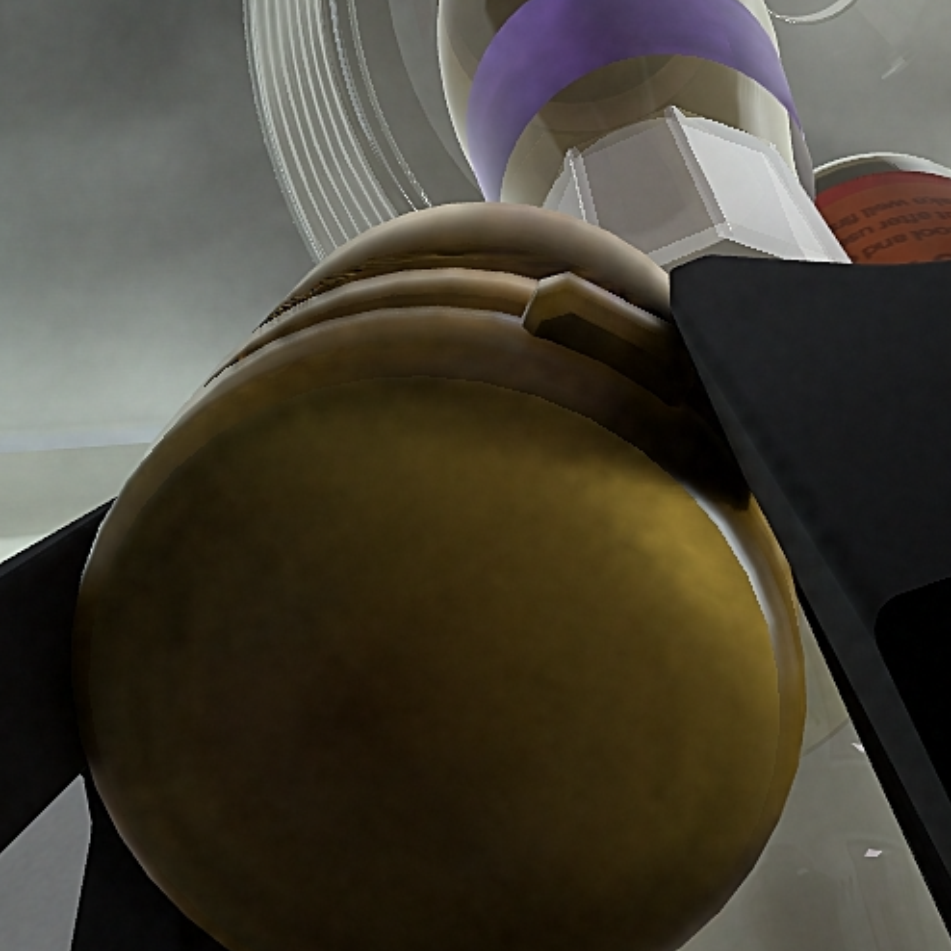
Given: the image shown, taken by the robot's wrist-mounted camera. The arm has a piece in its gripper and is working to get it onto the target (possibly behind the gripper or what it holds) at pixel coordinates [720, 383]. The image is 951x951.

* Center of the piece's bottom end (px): [490, 444]
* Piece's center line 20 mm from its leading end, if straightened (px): [498, 639]
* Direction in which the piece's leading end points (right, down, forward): [0.09, -0.20, 0.98]

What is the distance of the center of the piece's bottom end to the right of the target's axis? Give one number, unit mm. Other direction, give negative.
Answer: -17.6

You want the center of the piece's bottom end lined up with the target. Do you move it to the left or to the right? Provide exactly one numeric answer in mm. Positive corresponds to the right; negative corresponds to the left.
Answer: 17.6
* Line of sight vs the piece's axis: 21°
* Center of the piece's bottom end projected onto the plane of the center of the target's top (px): [486, 326]
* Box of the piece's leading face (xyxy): [246, 199, 742, 670]
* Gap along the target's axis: 17.7 mm

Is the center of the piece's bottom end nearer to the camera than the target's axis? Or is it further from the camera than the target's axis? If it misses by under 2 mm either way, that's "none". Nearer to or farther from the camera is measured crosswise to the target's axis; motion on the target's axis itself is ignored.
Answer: Nearer

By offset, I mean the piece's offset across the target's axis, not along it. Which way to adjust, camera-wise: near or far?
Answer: Far.

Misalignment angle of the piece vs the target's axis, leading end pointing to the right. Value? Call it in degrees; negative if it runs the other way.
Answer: 4

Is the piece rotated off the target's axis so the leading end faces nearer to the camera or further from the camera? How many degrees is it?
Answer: 12° further
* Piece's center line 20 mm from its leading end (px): [458, 576]
